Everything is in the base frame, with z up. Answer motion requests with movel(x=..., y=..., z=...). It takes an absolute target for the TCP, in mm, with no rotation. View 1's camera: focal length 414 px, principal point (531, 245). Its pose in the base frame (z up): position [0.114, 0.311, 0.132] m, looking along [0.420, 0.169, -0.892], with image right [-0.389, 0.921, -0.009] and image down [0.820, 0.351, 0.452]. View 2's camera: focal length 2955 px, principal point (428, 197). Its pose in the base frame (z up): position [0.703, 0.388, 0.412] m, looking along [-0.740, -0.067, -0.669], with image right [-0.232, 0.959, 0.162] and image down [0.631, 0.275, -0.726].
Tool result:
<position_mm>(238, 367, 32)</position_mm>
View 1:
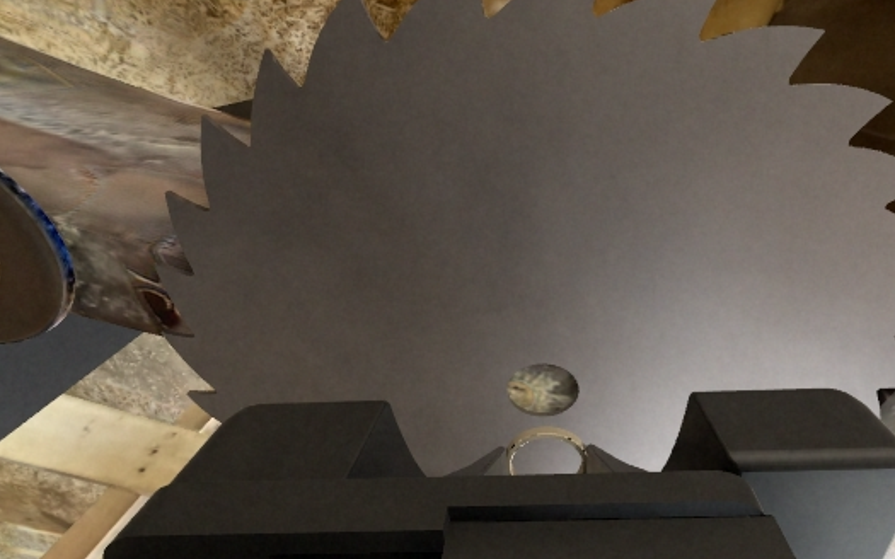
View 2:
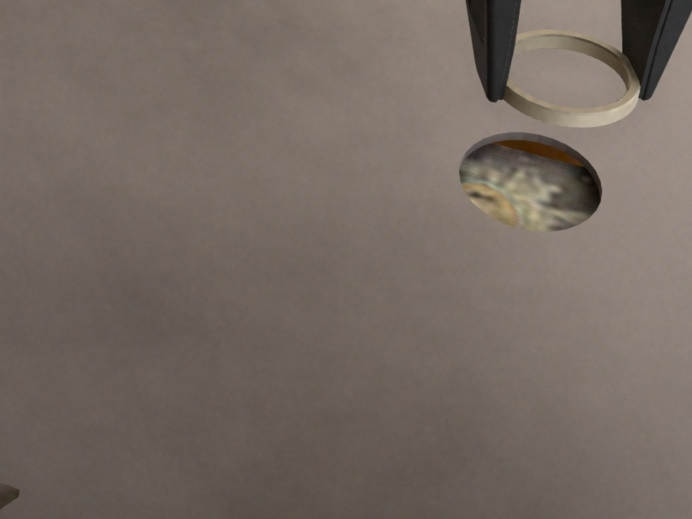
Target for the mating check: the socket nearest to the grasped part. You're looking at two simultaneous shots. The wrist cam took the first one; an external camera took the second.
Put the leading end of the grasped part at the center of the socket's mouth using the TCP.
movel(x=236, y=365, z=3)
